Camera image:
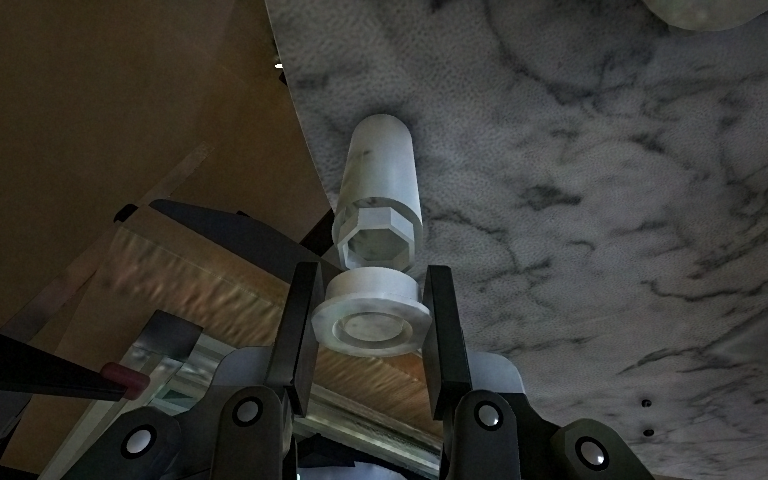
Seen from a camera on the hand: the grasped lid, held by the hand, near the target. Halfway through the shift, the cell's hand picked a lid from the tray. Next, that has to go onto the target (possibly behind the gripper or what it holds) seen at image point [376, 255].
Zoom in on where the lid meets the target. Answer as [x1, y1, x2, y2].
[320, 200, 520, 400]
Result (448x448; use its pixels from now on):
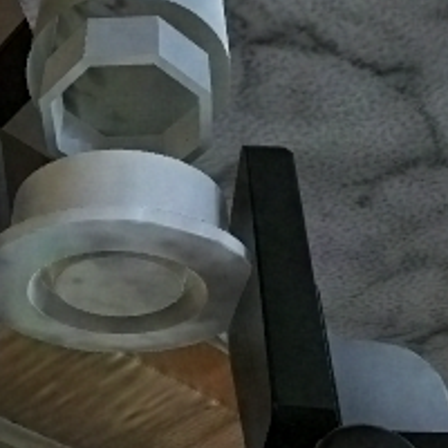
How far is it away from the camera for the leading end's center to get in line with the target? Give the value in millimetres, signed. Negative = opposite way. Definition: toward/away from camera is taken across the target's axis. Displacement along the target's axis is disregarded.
-12.3
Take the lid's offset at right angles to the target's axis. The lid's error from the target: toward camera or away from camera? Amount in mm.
Away from camera, 12.3 mm.
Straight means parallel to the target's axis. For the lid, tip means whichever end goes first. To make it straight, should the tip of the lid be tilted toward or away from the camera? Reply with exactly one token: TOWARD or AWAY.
AWAY
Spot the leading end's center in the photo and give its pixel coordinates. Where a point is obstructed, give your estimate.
[120, 211]
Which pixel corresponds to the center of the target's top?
[127, 123]
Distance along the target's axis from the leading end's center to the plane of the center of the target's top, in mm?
3.6 mm
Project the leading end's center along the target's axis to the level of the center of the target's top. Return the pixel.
[121, 192]
